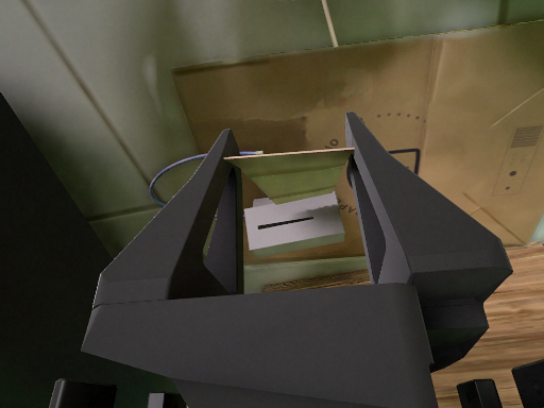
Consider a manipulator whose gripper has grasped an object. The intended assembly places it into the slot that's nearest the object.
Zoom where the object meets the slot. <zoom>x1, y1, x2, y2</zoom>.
<zoom>150, 40, 410, 300</zoom>
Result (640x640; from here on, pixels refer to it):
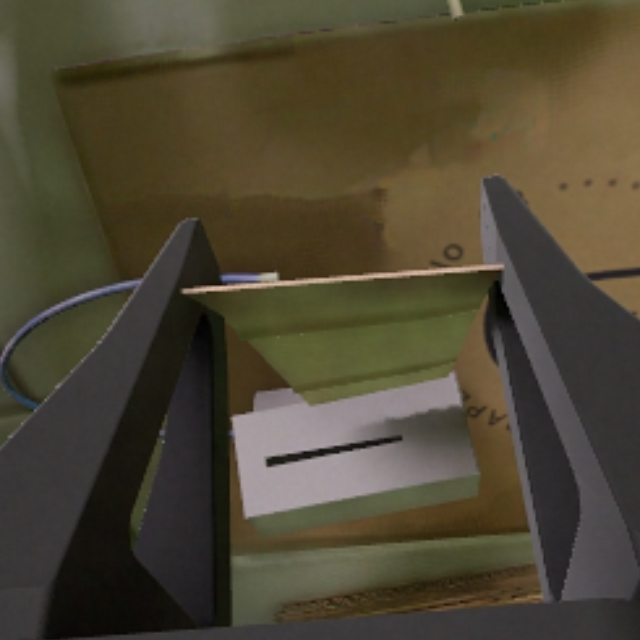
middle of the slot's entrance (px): [333, 449]
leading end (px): [378, 390]
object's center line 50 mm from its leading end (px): [372, 370]
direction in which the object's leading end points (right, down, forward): [0.12, 0.09, 0.99]
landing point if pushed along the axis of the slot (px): [383, 414]
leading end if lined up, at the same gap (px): [324, 427]
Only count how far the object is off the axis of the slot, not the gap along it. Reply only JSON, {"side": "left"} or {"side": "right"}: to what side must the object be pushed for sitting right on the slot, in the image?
{"side": "left"}
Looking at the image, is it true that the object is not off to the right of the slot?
No
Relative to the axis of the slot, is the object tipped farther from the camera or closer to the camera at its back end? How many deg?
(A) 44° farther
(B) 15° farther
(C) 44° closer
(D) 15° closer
D
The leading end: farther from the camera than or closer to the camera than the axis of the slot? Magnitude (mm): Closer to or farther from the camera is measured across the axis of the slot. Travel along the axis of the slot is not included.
farther, 6.7 mm
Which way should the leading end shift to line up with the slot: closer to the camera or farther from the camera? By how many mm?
closer, 6.7 mm
